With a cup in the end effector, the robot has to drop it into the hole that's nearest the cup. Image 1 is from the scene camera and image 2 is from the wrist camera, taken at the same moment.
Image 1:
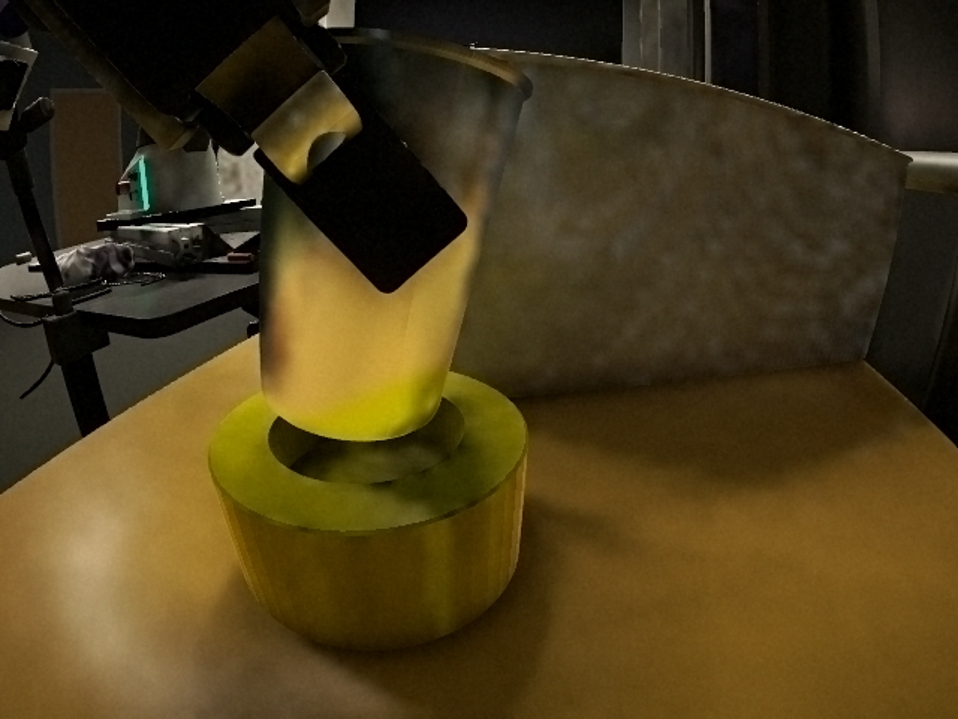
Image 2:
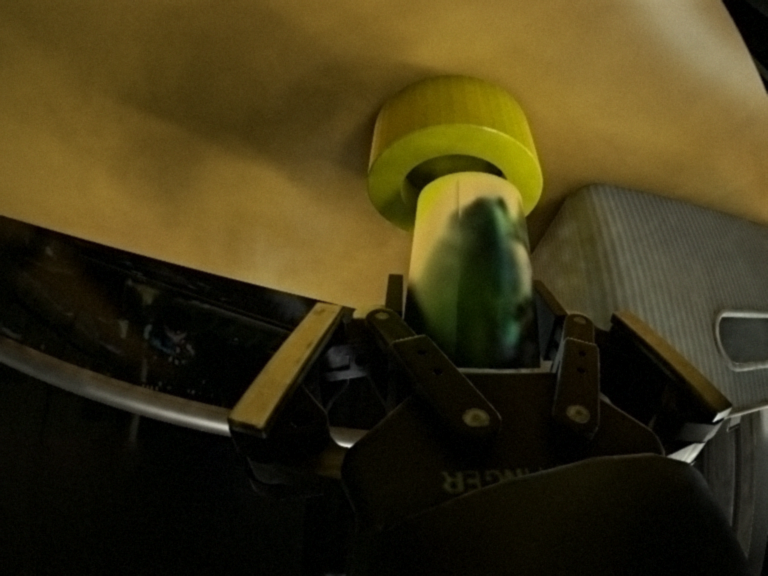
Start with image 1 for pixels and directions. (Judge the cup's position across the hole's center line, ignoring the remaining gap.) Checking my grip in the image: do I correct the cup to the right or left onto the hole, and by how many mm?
Right, 3.9 mm
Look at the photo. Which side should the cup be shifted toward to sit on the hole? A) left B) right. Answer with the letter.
B
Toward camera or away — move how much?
6.8 mm toward the camera.
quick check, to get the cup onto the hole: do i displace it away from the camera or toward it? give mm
toward the camera, 6.8 mm
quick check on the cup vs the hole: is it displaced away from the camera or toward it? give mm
away from the camera, 6.8 mm
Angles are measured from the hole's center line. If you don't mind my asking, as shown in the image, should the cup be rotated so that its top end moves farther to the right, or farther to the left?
Its top end should move 10° farther to the left.
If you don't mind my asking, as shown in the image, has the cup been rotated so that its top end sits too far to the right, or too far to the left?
Its top end sits 10° too far to the right.
